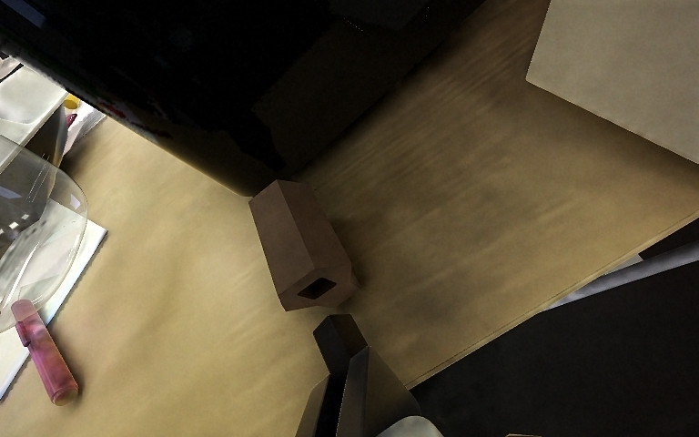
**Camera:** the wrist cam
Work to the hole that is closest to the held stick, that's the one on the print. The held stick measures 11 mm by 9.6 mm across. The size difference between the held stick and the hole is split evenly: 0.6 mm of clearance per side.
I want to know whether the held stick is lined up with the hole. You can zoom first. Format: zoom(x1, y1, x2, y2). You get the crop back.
zoom(260, 250, 420, 410)
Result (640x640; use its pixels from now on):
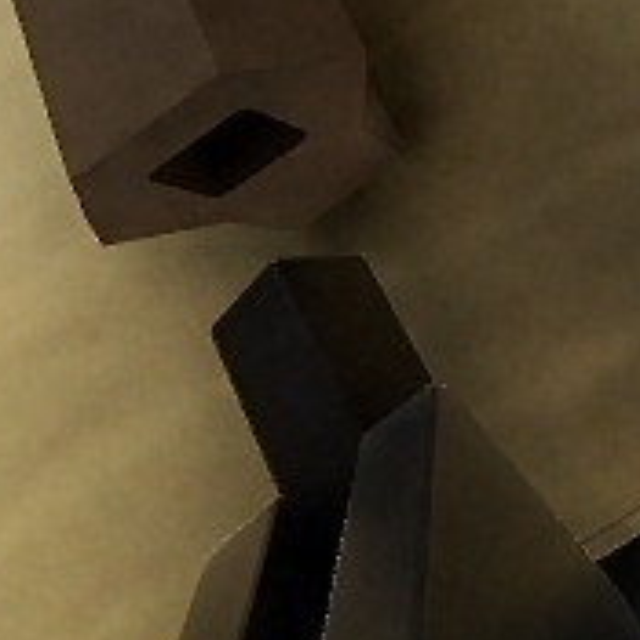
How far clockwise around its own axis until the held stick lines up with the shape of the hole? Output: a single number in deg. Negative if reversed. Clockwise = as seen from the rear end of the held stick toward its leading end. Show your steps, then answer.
Across its leading end, its midline runs from [252, 321] to [320, 249]
Matched to the hole, that would run from [241, 322] to [331, 249]
So it's rolled about 17° anticlockwise
=> 17
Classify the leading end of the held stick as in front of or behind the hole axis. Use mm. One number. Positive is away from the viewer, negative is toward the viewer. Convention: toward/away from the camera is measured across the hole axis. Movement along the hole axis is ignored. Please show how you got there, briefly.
Leading end at [286, 286], hole at [231, 155]
Gap along the axis ≈ 12.2 mm
Pushed straight in, it lands at [231, 156]
Its miss has a component of 0.5 px away from the viewer
Scale that way ≈ 4.74 px/mm
Offset = 0.5 / 4.74 = 0.1 mm
=> 0.1
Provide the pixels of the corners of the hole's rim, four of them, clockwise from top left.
[141, 178], [244, 105], [313, 134], [220, 199]
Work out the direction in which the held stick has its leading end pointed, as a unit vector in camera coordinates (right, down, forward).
[-0.48, -0.64, 0.60]
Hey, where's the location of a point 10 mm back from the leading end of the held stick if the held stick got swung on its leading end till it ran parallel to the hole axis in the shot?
[337, 409]
